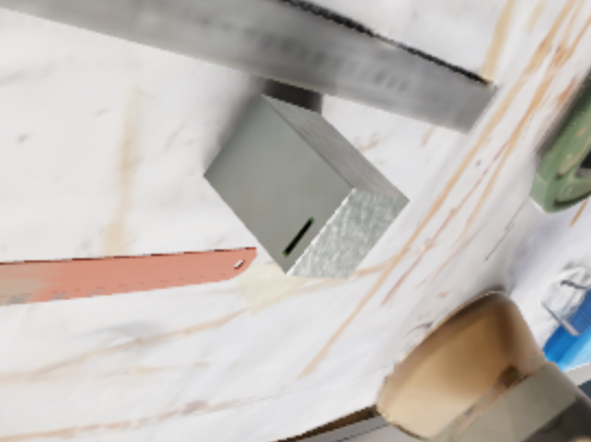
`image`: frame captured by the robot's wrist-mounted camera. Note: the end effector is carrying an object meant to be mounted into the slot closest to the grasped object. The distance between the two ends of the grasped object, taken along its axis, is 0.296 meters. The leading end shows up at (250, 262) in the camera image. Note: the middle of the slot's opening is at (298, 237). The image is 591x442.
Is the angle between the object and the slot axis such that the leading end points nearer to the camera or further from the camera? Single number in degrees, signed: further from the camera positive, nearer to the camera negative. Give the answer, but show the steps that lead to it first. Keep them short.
If it were straight, the object would be seen about 38° from end-on
It's seen about 30° from end-on
Its back end leans 38 - 30 = 8° nearer to the camera, so its leading end points further from the camera
=> 8
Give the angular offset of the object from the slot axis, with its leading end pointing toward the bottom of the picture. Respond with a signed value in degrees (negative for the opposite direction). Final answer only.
-5
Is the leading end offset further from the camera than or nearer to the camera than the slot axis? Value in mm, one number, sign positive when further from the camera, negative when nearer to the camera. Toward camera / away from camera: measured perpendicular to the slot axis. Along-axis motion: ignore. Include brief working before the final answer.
Leading end at (250, 262), slot at (298, 237)
Gap along the axis ≈ 25.0 mm
Pushed straight in, it lands at (298, 266)
Its miss has a component of 3.4 px nearer to the camera
Scale that way ≈ 2.59 px/mm
Offset = 3.4 / 2.59 = 1.3 mm
=> -1.3
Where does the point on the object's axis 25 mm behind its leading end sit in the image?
(205, 266)
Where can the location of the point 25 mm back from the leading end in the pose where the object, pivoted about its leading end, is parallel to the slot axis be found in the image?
(194, 257)
